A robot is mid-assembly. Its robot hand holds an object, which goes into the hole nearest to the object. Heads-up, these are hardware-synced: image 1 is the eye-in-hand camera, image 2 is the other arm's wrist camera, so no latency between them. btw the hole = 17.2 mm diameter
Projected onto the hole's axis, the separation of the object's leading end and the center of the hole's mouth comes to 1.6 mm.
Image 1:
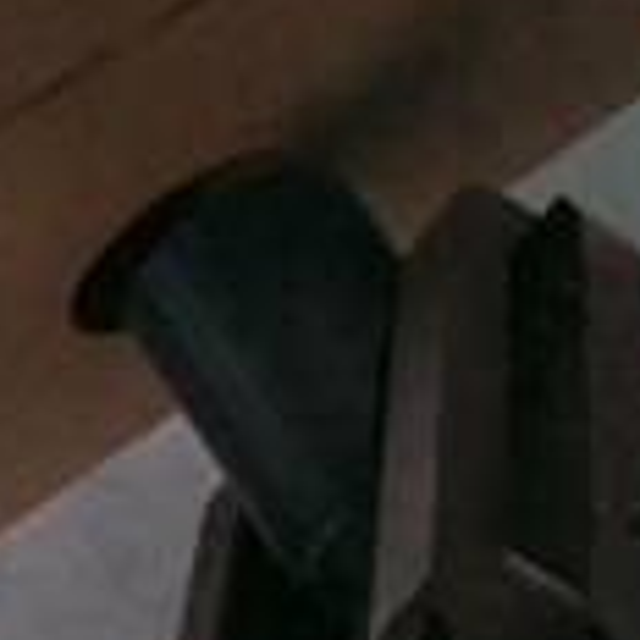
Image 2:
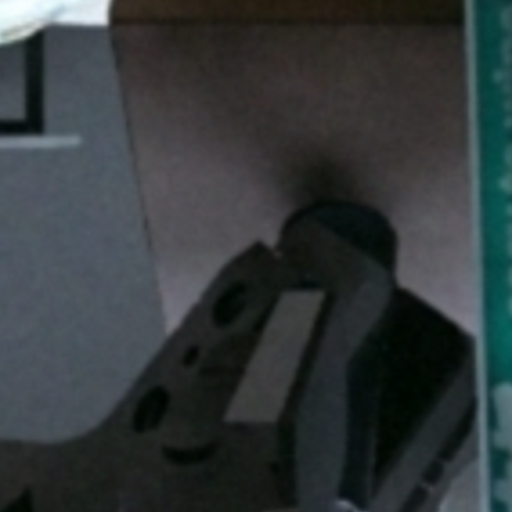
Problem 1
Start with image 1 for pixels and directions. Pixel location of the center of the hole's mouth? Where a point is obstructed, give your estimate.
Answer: x=191, y=242
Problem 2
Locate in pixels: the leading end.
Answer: x=236, y=252
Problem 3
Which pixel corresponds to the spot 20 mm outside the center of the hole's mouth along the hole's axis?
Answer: x=382, y=520
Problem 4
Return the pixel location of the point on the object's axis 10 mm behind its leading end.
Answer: x=325, y=382
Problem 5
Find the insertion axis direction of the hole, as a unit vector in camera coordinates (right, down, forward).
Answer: [-0.54, -0.66, 0.52]
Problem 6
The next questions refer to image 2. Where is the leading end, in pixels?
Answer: x=345, y=237
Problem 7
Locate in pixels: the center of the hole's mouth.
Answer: x=336, y=236
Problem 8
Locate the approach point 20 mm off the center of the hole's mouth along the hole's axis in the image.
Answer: x=336, y=350
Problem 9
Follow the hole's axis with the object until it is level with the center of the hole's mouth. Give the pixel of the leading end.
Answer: x=345, y=228
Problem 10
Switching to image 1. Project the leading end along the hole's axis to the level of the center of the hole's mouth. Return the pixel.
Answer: x=221, y=231
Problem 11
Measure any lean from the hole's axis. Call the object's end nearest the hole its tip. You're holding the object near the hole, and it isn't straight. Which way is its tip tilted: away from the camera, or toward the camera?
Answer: away
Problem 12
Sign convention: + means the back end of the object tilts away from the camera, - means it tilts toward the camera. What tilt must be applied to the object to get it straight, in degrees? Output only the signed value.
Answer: +6
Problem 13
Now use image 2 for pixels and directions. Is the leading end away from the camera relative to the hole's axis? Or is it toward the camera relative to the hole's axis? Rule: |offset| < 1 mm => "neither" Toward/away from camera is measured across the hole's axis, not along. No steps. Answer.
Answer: Toward
